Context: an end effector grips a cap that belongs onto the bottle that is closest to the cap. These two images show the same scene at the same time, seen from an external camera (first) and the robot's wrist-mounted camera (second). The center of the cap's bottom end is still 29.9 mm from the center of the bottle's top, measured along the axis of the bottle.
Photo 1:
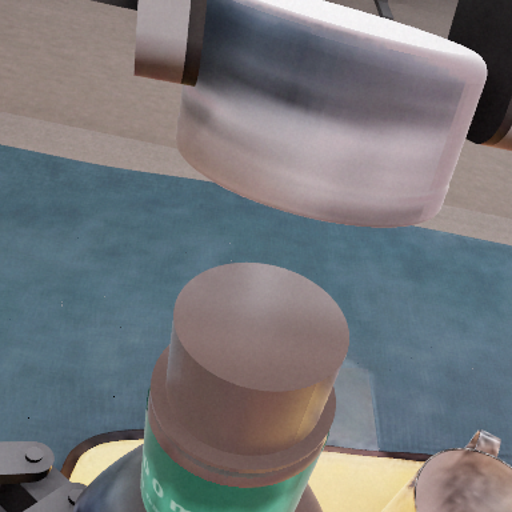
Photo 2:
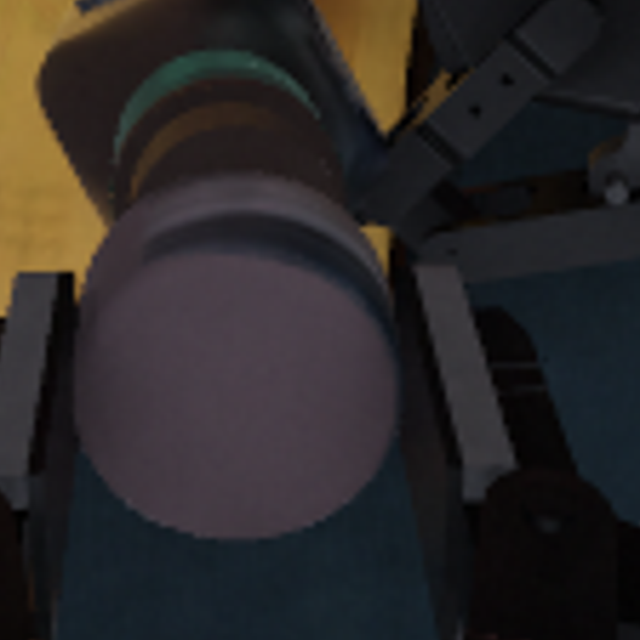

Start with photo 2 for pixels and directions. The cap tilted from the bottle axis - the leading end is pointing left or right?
right
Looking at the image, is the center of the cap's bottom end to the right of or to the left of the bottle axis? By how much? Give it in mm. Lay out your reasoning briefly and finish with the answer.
Leading end at (235, 311), bottle at (236, 232)
Gap along the axis ≈ 29.9 mm
Pushed straight on, it lands at (226, 245)
Its miss has a component of 11.9 px left
Scale that way ≈ 6.85 px/mm
Offset = 11.9 / 6.85 = 1.7 mm
=> 1.7 mm left
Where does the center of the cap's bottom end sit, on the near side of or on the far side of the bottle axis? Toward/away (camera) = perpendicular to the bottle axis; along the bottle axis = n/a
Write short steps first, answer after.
Photo 2: leading end at (235, 311), bottle at (236, 232)
Photo 1: leading end at (311, 168), bottle at (264, 319)
Let g be the gap along the axis, d the offset away from photo 2's camera, and s the offset to the right in photo 2
s ≈ -1.7 mm
In photo 2 it looks 9.7 mm out along the axis: 0.27 g + 0.96 d + 0.01 s = 9.7
In photo 1 it looks 23.3 mm out along the axis: 0.72 g + 0.63 d - 0.29 s = 23.3
Solving: g = 30.3 mm, d = 1.6 mm
=> far side
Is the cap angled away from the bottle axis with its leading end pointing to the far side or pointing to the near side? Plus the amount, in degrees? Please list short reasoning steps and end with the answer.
If it were straight, the cap would be seen about 18° from end-on
It's seen about 29° from end-on
Its rear end leans 29 - 18 = 11° to the far side, so its leading end points to the near side
=> 11° to the near side
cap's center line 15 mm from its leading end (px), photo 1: (337, 61)
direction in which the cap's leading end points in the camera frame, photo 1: [-0.24, 0.82, 0.51]
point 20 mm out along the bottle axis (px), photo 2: (243, 272)
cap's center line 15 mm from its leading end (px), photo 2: (237, 376)
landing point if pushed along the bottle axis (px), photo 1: (271, 312)
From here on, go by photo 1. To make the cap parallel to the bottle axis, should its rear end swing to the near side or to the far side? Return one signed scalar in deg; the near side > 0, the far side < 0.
11
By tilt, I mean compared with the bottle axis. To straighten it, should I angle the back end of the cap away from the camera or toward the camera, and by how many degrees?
Toward the camera, 11 degrees
